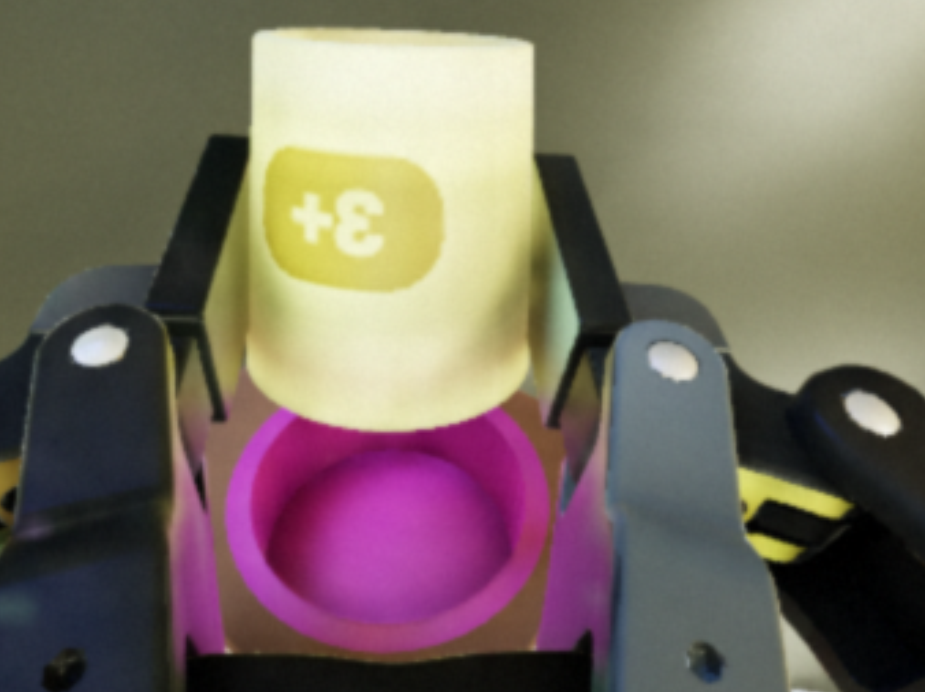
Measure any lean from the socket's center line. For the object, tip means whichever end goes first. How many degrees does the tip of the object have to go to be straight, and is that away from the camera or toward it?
13°, away from the camera

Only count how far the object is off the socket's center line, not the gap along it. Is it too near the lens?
No

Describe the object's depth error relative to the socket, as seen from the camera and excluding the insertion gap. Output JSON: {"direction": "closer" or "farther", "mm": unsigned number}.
{"direction": "farther", "mm": 7.5}

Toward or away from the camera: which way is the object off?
Away from the camera
